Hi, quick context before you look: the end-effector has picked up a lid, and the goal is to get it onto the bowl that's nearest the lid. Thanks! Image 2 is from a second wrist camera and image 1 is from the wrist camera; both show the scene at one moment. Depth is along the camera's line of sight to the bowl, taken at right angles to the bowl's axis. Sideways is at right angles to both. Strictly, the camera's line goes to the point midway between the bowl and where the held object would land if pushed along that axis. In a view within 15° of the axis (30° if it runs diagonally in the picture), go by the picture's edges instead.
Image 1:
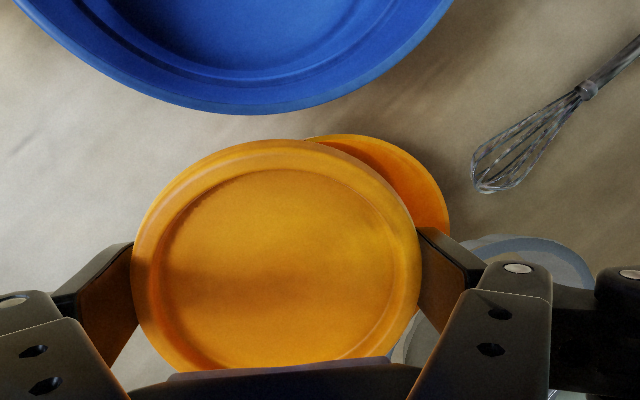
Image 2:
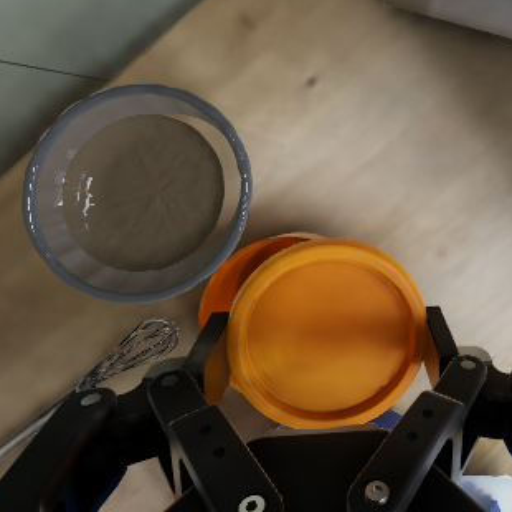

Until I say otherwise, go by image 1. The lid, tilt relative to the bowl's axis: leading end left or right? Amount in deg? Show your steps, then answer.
Leading end at [280, 277]
10 mm back along its center line: [281, 296]
If it were straight, that would be at [285, 295]
The difference has a component of 4.1 px left
At about 3.93 px/mm, that's 4.1 / 3.93 = 1.0 mm
Its tail end leans asin(1.0 / 10) = 6° that way, so its leading end points right
So: 6 degrees right

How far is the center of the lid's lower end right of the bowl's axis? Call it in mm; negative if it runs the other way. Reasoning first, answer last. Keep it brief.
Leading end at [280, 277], bowl at [336, 254]
Gap along the axis ≈ 9.9 mm
Pushed straight on, it lands at [276, 261]
Its miss has a component of 57.8 px left
Scale that way ≈ 3.3 px/mm
Offset = 57.8 / 3.3 = 17.5 mm
So: -17.5
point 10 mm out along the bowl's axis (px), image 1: [344, 269]
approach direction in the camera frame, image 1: [-0.20, -0.31, 0.93]
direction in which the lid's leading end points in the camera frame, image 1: [-0.10, -0.33, 0.94]
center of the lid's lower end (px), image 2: [330, 333]
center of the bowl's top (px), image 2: [289, 323]
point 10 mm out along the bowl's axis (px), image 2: [284, 333]
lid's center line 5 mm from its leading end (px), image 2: [329, 338]
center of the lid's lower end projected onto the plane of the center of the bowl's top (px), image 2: [333, 322]

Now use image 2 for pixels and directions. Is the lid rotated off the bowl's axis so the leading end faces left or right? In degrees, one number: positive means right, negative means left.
-5

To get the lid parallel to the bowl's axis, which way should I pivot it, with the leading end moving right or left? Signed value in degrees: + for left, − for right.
-5

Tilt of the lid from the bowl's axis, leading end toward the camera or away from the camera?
away

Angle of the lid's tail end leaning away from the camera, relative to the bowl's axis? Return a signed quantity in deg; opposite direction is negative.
-3
